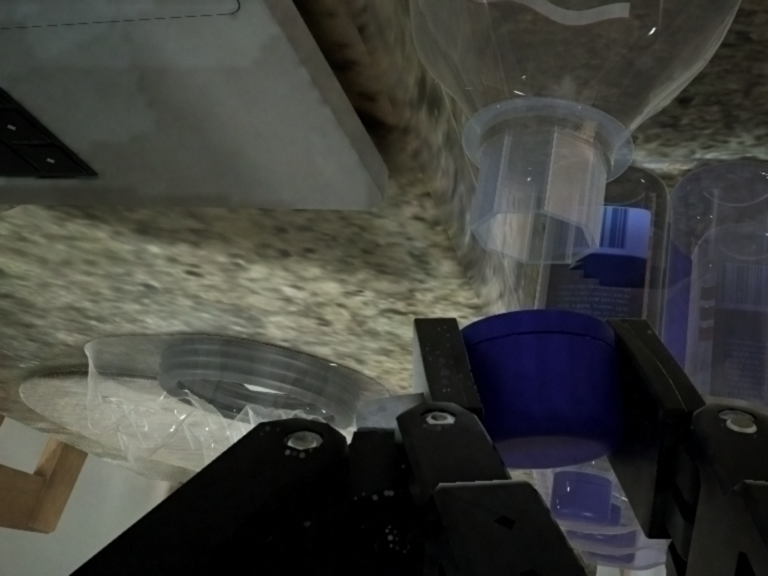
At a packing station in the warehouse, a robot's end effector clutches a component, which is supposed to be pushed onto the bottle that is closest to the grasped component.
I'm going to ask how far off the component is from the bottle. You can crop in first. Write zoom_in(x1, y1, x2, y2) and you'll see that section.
zoom_in(368, 140, 768, 540)
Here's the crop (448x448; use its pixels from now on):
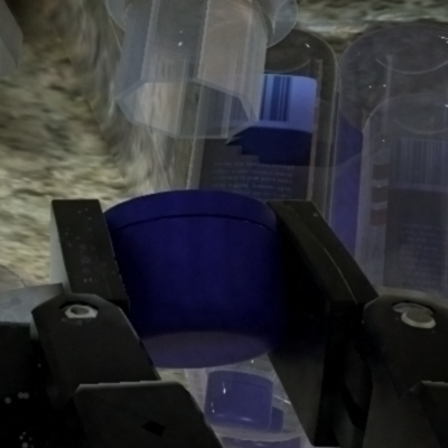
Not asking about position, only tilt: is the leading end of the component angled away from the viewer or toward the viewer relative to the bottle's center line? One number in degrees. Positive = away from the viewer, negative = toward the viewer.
+2
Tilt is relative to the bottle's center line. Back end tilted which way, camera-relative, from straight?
Toward the camera.
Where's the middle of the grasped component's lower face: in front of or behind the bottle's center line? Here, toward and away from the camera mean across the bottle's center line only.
behind
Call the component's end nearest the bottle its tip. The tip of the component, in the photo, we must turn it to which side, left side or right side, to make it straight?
right
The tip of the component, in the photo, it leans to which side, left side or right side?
left
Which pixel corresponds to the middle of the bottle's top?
(185, 110)
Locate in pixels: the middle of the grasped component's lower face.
(182, 225)
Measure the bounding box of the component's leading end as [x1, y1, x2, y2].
[91, 188, 275, 256]
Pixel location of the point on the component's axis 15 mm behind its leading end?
(189, 315)
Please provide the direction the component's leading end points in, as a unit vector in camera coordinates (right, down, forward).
[-0.01, -0.91, 0.42]
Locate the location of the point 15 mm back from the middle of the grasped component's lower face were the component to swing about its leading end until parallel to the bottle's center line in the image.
(170, 315)
